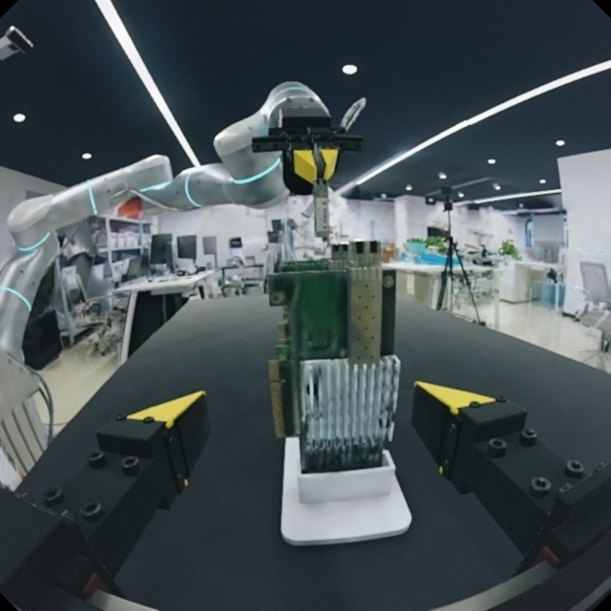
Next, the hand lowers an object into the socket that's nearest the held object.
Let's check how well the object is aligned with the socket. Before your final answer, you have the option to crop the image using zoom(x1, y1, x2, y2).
zoom(270, 180, 370, 280)
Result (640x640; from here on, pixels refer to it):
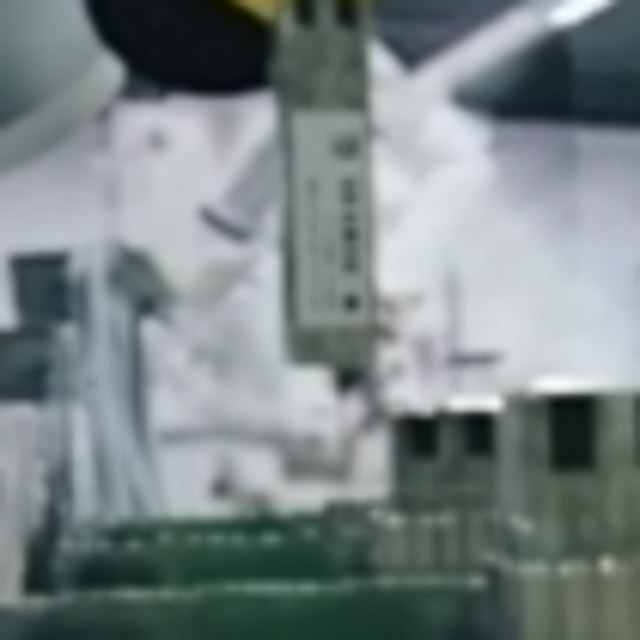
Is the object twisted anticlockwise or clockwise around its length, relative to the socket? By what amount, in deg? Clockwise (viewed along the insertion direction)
Can't tell exactly from this view: probably between 1 degree clockwise and 31 degrees anticlockwise. I'd look again from closer, or from another side.
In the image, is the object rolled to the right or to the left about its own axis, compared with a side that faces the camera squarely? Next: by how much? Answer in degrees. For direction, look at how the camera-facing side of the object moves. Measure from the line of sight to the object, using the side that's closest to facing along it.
Unclear from this view: somewhere between 8 degrees left and 24 degrees right. A closer look or another angle would help.
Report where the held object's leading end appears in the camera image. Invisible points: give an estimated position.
x=329, y=368
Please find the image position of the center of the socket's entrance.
x=373, y=497
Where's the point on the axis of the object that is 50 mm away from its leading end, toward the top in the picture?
x=320, y=39
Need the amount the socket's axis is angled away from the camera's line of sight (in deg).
88 degrees
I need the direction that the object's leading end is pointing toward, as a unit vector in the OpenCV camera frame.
[0.03, 0.97, 0.25]
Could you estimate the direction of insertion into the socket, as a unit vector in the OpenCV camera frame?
[0.04, 0.98, 0.19]
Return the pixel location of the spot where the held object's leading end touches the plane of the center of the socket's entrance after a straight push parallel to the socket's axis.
x=334, y=499
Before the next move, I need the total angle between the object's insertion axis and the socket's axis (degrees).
3 degrees
